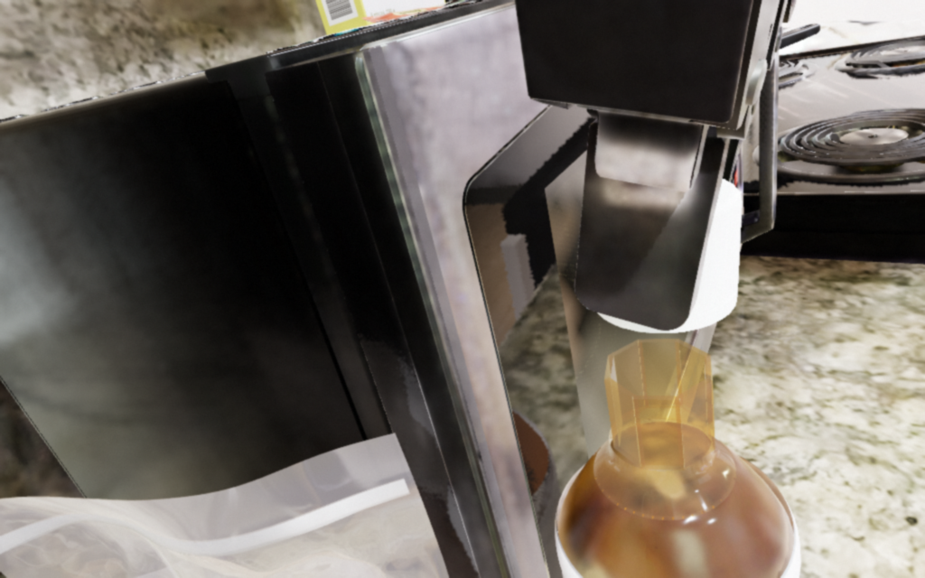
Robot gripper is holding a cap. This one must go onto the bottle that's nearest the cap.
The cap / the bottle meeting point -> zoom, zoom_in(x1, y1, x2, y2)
zoom_in(540, 220, 780, 460)
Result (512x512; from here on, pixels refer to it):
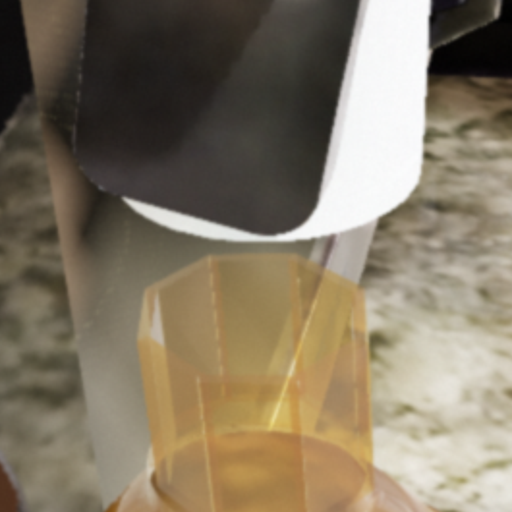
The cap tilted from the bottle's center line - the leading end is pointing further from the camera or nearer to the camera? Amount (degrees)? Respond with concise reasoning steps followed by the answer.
If it were straight, the cap would be seen about 60° from end-on
It's seen about 60° from end-on
Its upper end leans 60 - 60 = 0°
Answer: 0°
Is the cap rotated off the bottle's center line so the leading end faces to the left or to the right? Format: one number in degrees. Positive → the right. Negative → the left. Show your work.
Leading end at [260, 165]
10 mm back along its center line: [254, 80]
If it were straight, that would be at [253, 81]
The difference has a component of 1.3 px to the right
At about 10.35 px/mm, that's 1.3 / 10.35 = 0.1 mm
Its upper end leans asin(0.1 / 10) = 1° that way, so its leading end points to the left
Answer: -1
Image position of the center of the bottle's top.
[249, 313]
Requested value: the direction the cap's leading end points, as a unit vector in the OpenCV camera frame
[0.21, 0.87, 0.44]
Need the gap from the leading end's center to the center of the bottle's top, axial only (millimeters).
18.6 mm
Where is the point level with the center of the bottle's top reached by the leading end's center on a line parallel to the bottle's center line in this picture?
[271, 307]
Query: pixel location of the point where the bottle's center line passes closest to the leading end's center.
[236, 172]
